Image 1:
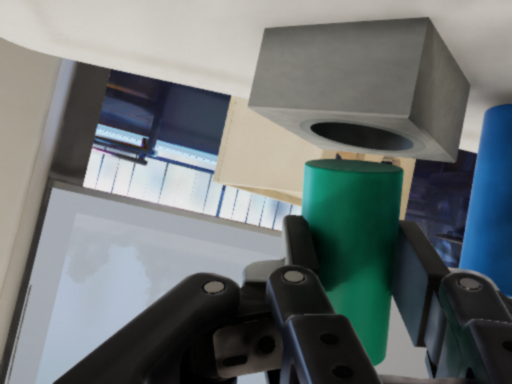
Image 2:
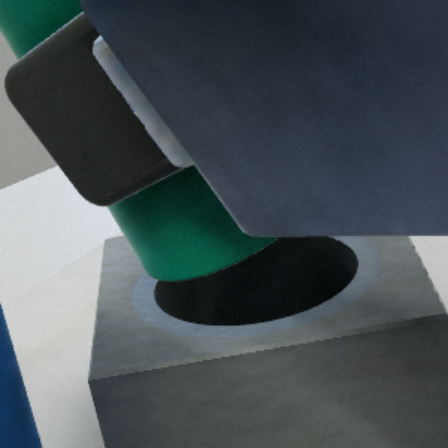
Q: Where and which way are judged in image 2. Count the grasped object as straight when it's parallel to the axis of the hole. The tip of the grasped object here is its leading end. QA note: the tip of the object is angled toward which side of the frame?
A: Right
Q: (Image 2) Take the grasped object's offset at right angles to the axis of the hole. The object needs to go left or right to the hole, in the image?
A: Right
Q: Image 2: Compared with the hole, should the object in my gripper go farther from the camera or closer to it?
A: It should go closer to the camera.
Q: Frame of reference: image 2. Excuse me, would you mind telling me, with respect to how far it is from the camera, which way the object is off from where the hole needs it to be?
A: Too far from the camera
